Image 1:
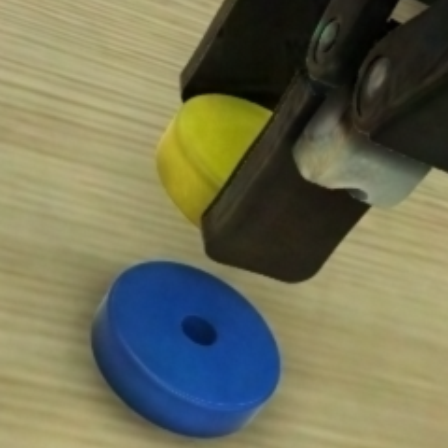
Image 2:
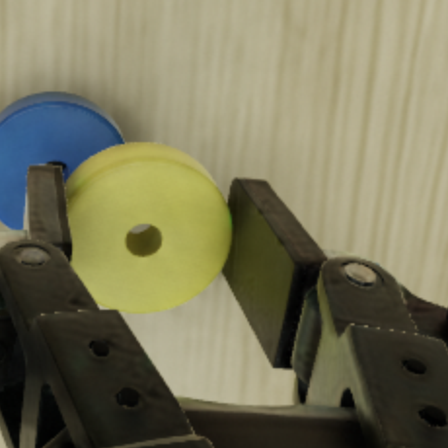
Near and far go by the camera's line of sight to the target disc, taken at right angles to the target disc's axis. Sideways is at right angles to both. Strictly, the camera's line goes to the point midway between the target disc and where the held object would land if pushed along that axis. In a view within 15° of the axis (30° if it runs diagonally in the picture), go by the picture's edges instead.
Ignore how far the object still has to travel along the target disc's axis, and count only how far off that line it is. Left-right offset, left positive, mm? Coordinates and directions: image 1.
8 mm
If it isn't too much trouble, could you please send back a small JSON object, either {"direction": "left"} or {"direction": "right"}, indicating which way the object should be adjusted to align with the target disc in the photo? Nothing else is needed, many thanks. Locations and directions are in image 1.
{"direction": "right"}
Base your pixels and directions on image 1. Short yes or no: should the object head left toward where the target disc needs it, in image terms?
No
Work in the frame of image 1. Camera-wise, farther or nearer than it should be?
Farther
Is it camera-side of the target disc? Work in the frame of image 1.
No.
